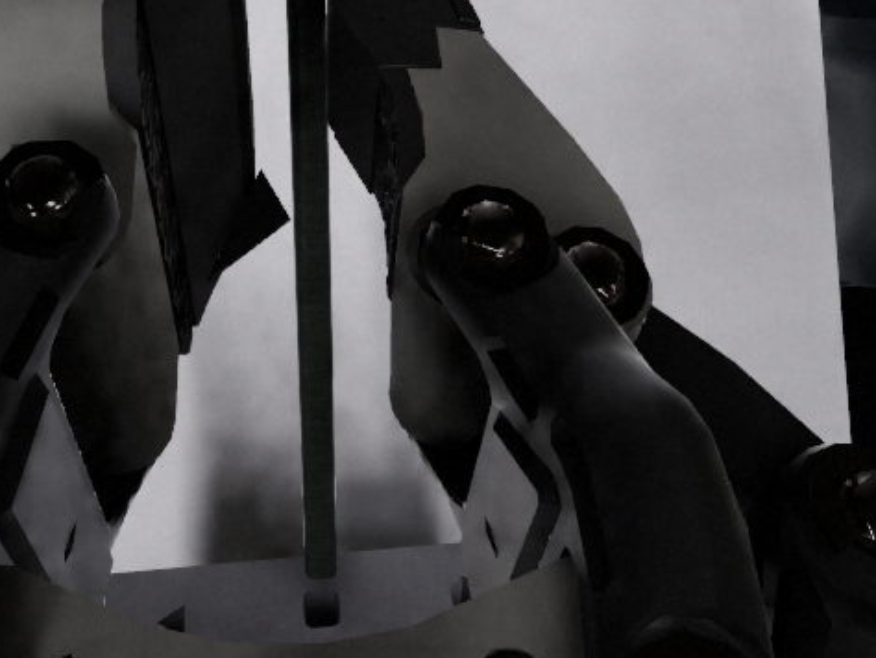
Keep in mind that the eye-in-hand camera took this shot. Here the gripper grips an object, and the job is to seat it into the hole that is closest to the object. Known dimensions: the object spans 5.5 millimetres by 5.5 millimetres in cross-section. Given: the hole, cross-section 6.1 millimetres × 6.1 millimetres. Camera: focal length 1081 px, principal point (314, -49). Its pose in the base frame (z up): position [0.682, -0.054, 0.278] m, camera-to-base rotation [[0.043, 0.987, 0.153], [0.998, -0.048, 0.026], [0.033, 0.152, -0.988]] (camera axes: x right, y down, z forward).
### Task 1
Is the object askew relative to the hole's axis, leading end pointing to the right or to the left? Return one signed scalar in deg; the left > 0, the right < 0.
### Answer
0.6

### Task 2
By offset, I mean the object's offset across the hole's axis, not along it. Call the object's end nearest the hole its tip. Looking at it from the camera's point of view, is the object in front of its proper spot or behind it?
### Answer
behind

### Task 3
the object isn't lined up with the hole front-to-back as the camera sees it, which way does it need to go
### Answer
forward, toward the camera

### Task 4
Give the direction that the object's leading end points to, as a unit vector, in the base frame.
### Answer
[0.94, -0.01, -0.33]

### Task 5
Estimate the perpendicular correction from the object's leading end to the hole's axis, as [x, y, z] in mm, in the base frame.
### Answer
[2.6, -0.2, 5.9]

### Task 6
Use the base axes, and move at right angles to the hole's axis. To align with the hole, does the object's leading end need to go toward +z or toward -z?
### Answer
+z

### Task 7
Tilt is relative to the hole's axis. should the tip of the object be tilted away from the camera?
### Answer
yes

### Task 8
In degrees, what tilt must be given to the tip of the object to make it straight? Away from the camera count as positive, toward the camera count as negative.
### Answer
+4.4°

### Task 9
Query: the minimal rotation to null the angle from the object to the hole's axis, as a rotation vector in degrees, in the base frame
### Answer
[0, 4, 1]

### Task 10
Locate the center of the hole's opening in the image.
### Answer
(321, 608)

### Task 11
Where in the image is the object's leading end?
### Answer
(320, 567)

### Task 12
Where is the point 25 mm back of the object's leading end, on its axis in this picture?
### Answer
(318, 473)

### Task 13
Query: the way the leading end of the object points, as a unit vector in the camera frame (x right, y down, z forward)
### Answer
[0.02, 0.88, 0.47]

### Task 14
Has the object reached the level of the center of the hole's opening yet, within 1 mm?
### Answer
Yes

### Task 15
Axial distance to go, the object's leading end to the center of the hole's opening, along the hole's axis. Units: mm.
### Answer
1 mm

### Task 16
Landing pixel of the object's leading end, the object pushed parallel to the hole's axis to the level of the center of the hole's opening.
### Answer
(320, 569)
